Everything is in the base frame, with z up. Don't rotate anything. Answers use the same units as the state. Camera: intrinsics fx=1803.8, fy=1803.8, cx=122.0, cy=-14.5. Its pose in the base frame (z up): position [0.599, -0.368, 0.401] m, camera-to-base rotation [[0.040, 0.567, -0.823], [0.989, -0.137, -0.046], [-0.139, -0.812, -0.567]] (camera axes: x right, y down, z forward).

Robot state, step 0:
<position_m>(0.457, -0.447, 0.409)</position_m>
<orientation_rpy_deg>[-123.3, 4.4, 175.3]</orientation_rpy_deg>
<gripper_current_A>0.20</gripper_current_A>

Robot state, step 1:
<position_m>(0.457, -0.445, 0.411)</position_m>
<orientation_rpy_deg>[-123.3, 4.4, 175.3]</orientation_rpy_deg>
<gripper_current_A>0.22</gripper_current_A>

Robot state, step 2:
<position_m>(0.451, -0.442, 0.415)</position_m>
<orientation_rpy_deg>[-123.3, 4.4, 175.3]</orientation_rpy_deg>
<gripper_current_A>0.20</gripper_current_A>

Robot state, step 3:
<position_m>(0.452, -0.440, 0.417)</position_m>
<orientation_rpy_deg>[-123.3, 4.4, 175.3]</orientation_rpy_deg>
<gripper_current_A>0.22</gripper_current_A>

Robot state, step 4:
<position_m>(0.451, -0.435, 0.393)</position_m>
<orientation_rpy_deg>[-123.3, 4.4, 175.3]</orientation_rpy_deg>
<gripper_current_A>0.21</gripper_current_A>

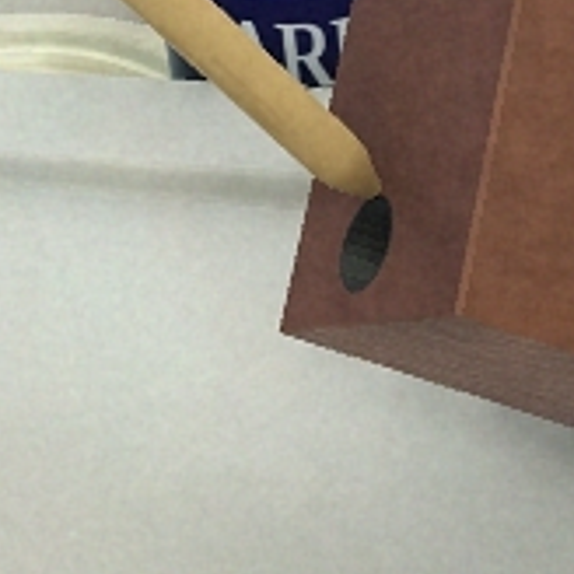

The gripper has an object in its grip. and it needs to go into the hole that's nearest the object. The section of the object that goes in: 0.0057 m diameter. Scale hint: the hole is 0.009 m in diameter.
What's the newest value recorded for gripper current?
0.21 A
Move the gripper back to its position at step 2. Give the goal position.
(0.451, -0.442, 0.415)
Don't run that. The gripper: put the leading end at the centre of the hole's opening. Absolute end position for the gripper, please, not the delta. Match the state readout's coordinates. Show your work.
Now at (0.451, -0.435, 0.393)
Move by (0.002, -0.001, -0.004)
x: 0.451 + 0.002 = 0.453
y: -0.435 - 0.001 = -0.436
z: 0.393 - 0.004 = 0.389
So: (0.453, -0.436, 0.389)
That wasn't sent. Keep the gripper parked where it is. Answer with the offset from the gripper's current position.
(0.000, 0.000, 0.000)
